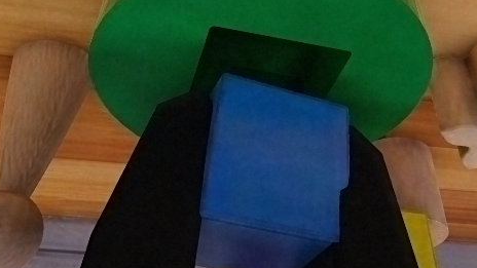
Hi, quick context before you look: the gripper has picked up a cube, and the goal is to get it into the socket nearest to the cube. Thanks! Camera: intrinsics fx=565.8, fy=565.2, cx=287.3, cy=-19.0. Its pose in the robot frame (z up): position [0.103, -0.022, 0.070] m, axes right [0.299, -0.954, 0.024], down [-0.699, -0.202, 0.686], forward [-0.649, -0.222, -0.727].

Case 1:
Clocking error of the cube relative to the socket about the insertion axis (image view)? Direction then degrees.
CW 6 deg

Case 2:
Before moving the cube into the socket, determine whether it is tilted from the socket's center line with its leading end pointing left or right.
Right

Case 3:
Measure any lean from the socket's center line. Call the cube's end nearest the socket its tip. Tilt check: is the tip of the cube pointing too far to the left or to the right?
right

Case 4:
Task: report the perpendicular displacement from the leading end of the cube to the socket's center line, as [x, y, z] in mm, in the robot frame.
[4.7, 1.4, 0.0]

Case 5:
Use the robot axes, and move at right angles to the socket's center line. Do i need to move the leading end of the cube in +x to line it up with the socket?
Yes

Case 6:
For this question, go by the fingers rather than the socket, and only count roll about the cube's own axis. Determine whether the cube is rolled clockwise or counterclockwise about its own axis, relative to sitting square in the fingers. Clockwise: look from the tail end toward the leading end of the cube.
Clockwise

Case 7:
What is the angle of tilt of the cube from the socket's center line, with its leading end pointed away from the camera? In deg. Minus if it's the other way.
-4

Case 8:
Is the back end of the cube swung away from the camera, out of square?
Yes

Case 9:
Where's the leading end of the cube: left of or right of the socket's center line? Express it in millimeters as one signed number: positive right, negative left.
0.1

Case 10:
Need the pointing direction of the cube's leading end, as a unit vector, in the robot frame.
[0.10, -0.06, -0.99]

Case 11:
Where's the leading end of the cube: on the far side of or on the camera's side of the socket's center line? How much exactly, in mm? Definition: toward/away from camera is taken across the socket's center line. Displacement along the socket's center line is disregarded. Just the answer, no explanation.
4.8 mm to the far side

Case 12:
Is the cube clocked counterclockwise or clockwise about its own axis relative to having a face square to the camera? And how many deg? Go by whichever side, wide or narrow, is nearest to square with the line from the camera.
18° clockwise

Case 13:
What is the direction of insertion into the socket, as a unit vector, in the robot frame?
[0.00, 0.00, -1.00]

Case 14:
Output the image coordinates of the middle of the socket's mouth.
(262, 85)

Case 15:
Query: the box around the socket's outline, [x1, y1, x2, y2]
[181, 25, 353, 133]

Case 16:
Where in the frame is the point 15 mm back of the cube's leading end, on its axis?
(256, 184)

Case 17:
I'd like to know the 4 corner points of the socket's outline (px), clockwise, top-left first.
(210, 25), (353, 51), (304, 133), (181, 114)

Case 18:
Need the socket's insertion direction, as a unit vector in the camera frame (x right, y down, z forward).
[-0.02, -0.69, 0.73]

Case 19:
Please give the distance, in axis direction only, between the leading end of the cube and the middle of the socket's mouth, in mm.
6.0

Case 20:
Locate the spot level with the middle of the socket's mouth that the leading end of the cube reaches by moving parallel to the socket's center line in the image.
(262, 97)

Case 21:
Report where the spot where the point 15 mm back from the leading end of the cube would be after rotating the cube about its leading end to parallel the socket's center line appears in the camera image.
(261, 181)
